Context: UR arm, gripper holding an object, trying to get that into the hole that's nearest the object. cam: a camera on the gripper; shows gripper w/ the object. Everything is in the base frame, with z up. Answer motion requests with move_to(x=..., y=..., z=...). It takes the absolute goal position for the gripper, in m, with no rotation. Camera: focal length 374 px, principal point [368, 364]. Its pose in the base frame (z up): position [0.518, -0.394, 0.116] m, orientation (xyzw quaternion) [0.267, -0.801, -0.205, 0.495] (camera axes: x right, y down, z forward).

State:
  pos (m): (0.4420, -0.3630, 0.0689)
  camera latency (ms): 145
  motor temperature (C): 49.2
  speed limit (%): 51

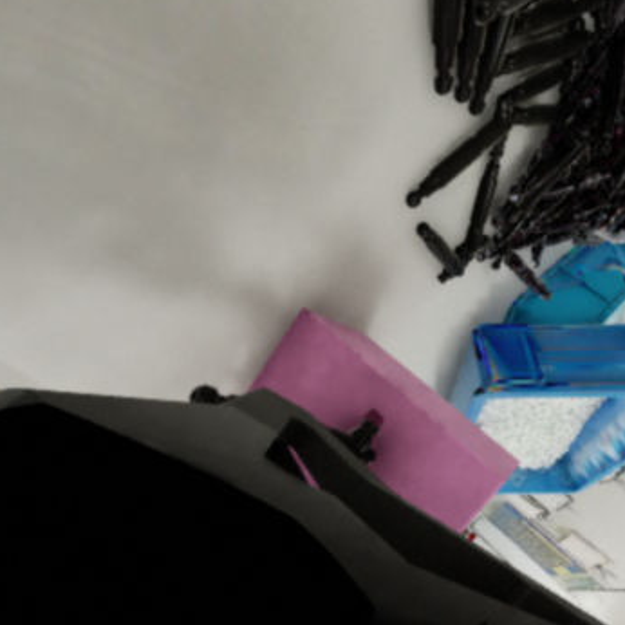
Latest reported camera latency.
145 ms
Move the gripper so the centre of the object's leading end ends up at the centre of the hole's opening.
move_to(x=0.4400, y=-0.3637, z=0.0619)
